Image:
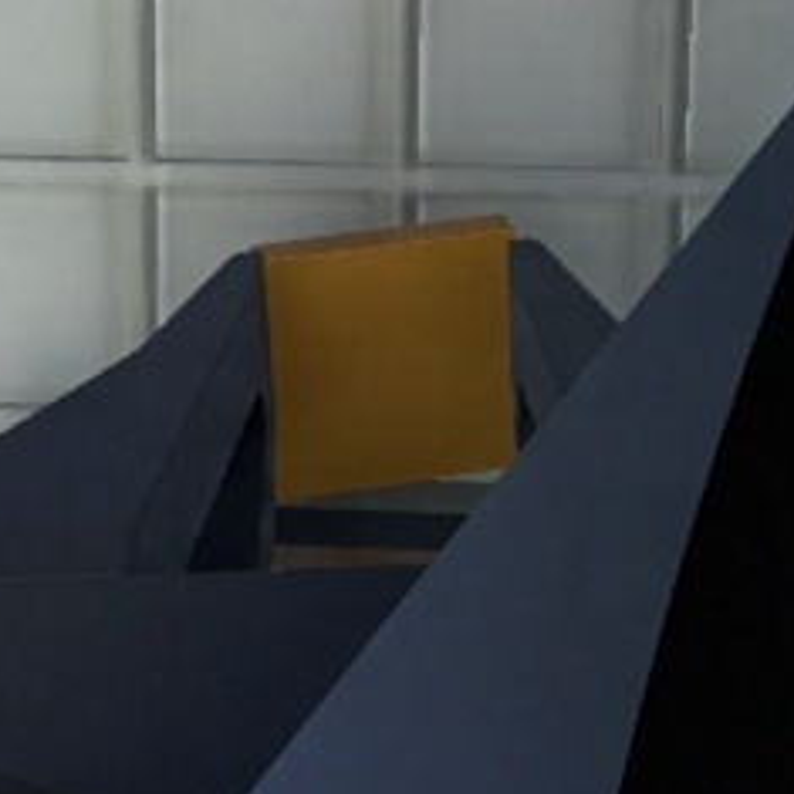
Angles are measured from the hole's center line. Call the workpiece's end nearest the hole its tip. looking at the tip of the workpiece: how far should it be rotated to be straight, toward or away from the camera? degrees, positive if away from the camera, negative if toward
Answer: +3°
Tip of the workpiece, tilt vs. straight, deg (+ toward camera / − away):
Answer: 3°
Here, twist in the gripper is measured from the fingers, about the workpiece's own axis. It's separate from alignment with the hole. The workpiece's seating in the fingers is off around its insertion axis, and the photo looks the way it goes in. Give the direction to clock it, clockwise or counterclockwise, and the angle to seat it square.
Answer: clockwise, 10°
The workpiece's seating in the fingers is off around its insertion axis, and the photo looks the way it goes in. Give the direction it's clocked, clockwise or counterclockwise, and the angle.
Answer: counterclockwise, 10°
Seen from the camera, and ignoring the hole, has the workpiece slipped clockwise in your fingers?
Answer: No
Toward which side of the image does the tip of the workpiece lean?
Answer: Right
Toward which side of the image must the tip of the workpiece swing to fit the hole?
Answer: Left
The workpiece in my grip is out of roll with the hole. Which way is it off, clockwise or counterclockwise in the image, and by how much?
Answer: Counterclockwise, by 14°.
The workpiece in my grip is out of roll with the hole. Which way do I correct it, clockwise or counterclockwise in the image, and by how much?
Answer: Clockwise, by 14°.
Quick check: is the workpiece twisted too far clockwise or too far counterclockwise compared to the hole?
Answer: counterclockwise
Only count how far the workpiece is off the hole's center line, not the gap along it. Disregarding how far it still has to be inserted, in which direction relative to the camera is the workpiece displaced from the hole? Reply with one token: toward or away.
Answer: away
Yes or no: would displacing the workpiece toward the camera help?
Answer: Yes
